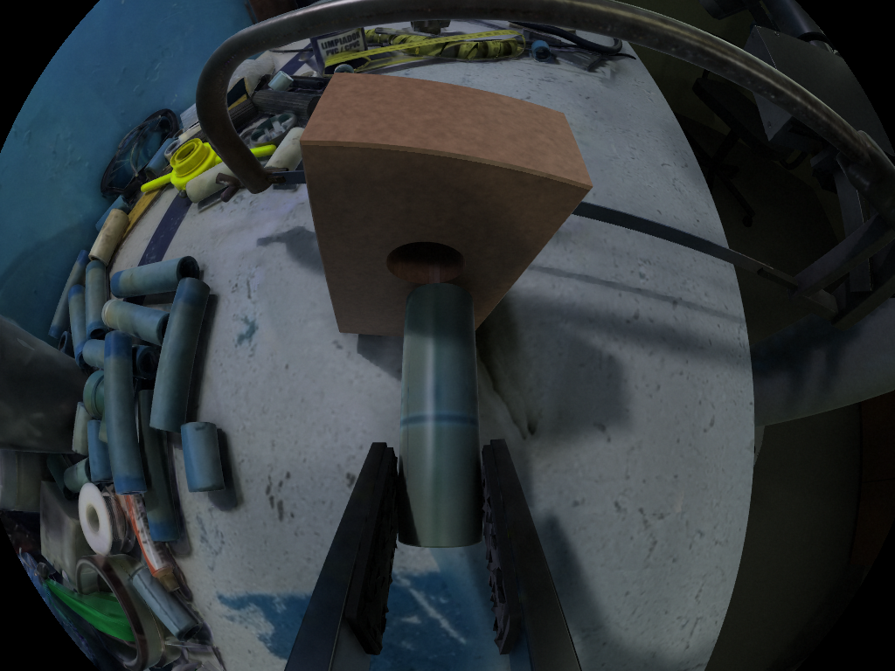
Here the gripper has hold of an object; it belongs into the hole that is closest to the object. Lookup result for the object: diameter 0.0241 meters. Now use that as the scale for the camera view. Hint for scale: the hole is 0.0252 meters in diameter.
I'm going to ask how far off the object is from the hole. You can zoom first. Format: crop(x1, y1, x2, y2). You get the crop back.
crop(180, 130, 650, 600)
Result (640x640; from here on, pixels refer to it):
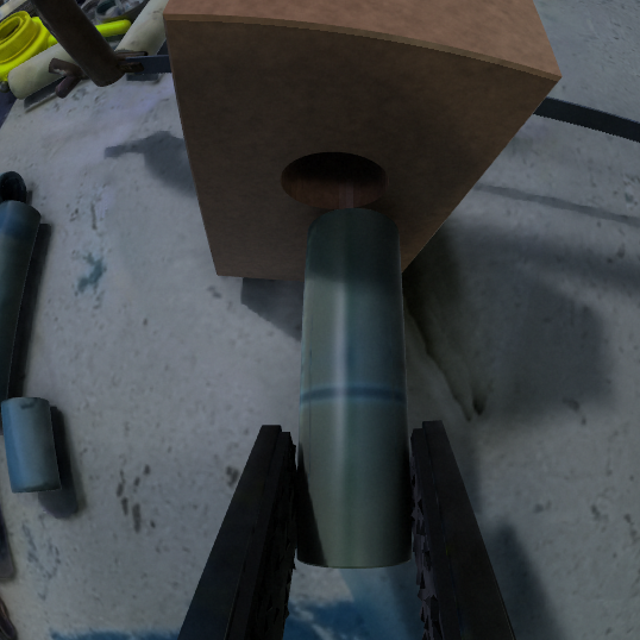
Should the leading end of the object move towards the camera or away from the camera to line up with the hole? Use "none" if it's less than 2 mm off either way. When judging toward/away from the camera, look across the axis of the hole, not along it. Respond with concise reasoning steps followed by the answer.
Leading end at (353, 233), hole at (334, 183)
Gap along the axis ≈ 4.4 mm
Pushed straight in, it lands at (353, 219)
Its miss has a component of 35.3 px away from the camera
Scale that way ≈ 1.95 px/mm
Offset = 35.3 / 1.95 = 18.1 mm
=> Towards
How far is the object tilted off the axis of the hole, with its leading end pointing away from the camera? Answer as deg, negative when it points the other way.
+8
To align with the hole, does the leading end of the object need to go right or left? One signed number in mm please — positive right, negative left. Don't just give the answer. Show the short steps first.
Leading end at (353, 233), hole at (334, 183)
Gap along the axis ≈ 4.4 mm
Pushed straight in, it lands at (353, 219)
Its miss has a component of 19.6 px right
Scale that way ≈ 4.0 px/mm
Offset = 19.6 / 4.0 = 4.9 mm
=> -4.9
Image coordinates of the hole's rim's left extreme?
(280, 183)
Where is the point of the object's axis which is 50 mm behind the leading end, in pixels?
(353, 426)
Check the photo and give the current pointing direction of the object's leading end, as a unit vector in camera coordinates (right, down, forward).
[-0.01, -0.89, 0.46]
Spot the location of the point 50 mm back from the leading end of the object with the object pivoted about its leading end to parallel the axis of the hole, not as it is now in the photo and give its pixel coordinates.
(352, 428)
